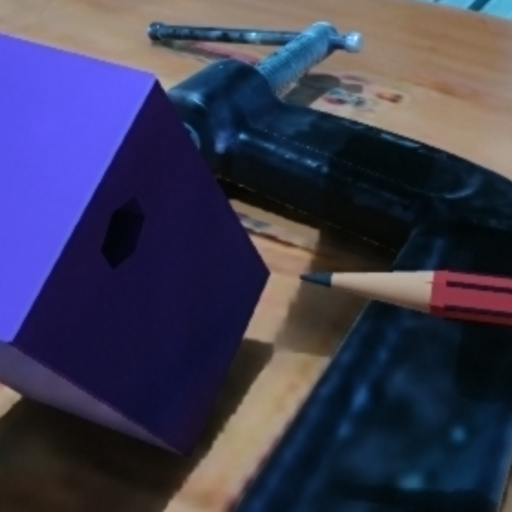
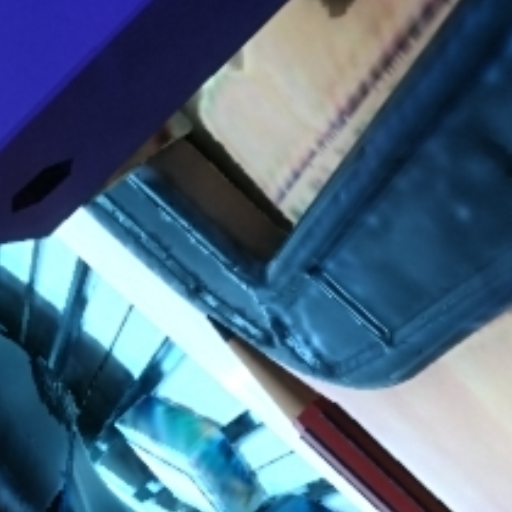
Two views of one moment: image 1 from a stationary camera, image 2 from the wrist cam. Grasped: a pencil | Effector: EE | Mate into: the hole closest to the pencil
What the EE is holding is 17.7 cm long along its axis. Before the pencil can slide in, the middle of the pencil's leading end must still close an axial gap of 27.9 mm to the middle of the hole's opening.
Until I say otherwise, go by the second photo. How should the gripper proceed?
Swing the pencil's rear end 12° away from the camera, pivoting on its leading end. Shift the pencil 2 mm down in the image and 3 mm away from the camera. Then guide it straight in.
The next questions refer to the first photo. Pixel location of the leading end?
(299, 276)
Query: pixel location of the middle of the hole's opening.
(123, 232)
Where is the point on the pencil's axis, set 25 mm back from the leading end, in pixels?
(466, 296)
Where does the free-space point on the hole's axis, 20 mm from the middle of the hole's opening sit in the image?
(241, 269)
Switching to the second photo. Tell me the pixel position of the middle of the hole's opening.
(42, 185)
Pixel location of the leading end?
(207, 315)
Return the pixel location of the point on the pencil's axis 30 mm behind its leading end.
(357, 456)
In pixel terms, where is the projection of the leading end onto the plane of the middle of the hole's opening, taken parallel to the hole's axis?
(48, 171)
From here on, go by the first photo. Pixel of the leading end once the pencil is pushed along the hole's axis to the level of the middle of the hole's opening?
(137, 226)
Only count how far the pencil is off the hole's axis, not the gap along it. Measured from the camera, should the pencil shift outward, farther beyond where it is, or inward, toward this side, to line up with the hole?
Inward
